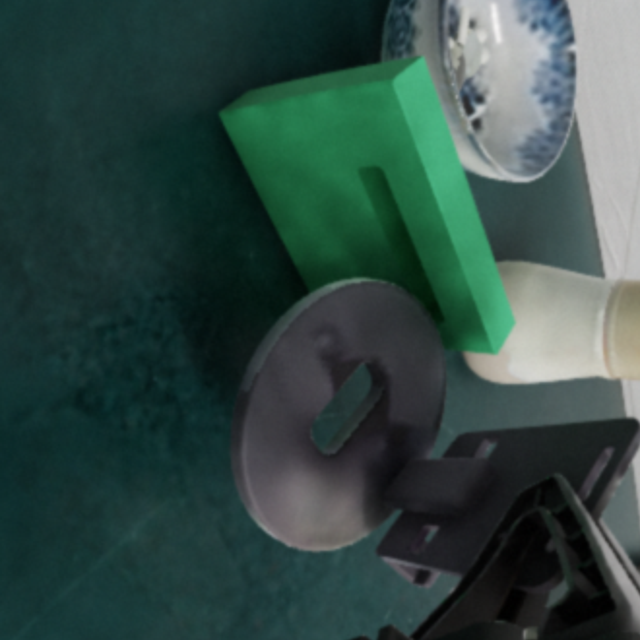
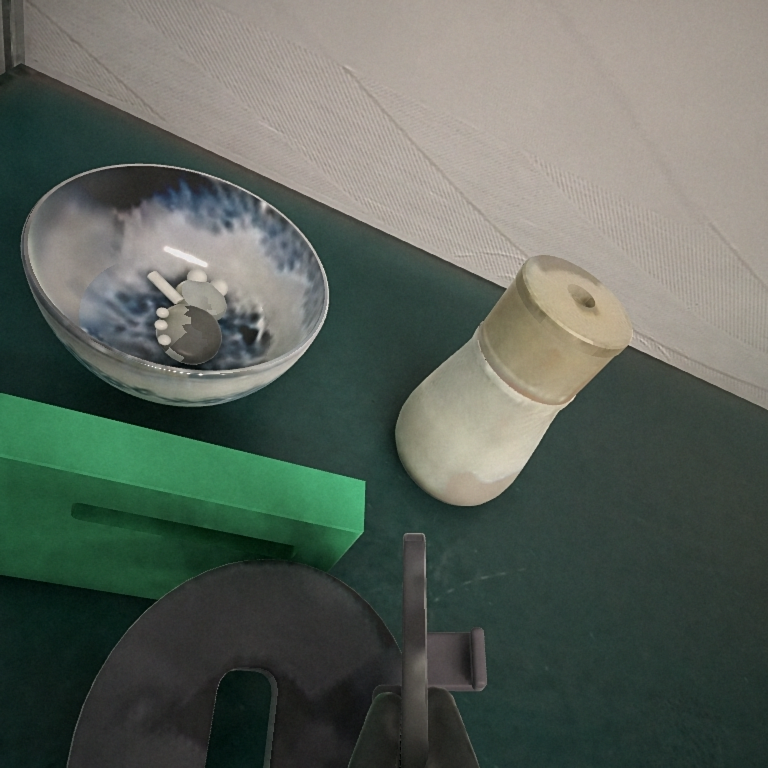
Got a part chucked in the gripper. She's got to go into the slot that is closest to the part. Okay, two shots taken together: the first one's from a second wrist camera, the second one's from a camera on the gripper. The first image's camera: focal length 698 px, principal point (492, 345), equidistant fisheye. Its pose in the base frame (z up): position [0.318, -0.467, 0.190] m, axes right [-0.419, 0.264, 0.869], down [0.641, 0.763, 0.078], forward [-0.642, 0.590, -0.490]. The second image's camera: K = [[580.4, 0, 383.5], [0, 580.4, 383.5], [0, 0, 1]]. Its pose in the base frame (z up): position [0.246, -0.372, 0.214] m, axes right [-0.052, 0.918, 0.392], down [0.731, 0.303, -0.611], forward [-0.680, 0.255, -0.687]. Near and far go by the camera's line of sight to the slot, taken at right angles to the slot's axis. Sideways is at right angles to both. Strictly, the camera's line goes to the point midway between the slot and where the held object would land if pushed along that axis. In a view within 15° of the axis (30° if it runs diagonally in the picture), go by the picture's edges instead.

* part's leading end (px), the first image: (429, 322)
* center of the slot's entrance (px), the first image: (403, 249)
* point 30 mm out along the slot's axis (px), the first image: (354, 310)
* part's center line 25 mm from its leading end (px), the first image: (386, 375)
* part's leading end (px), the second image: (284, 562)
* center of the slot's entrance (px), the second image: (190, 533)
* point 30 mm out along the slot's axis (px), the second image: (162, 644)
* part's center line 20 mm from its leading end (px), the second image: (276, 636)
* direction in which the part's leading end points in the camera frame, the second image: [0.02, -0.84, 0.55]
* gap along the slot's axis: 3.9 mm
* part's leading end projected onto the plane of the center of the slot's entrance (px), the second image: (286, 549)
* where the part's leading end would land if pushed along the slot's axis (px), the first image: (435, 315)
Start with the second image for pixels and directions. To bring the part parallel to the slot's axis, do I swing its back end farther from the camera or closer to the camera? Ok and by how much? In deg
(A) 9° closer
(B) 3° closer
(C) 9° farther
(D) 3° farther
A
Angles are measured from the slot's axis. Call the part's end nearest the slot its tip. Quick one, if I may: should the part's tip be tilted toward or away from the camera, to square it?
Away
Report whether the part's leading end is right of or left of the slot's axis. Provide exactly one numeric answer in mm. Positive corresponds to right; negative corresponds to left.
+27.6
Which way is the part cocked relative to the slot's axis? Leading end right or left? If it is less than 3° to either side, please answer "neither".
neither
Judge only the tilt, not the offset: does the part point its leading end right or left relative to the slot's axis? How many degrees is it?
1° left
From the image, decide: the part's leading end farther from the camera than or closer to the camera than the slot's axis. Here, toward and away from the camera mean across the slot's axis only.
farther
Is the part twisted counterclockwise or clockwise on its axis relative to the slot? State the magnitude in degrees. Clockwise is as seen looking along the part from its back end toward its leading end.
1° clockwise
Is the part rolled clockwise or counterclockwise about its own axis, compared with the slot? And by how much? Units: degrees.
1° clockwise
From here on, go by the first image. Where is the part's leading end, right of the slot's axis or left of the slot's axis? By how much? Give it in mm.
21.4 mm right
